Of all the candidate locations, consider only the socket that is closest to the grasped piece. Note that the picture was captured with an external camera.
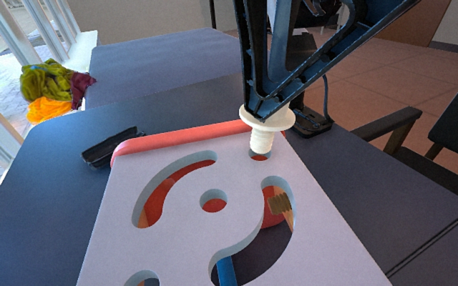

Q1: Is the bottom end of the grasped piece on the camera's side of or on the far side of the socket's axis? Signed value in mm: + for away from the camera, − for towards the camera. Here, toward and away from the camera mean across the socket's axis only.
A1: -0.7
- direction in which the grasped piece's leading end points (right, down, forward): [-0.07, 0.79, 0.60]
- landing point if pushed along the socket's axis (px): (259, 153)
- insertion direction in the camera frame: [0.07, 0.77, 0.63]
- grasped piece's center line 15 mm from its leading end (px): (263, 130)
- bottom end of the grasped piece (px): (259, 149)
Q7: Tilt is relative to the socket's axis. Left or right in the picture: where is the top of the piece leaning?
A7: Right
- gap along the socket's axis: 4.0 mm
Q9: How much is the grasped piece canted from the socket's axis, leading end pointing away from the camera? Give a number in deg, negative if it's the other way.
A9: -3.0
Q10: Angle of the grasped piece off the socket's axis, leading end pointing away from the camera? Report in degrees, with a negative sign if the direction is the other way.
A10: -3.0
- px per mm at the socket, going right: 1.5
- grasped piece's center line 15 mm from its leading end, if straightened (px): (260, 130)
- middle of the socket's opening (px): (259, 152)
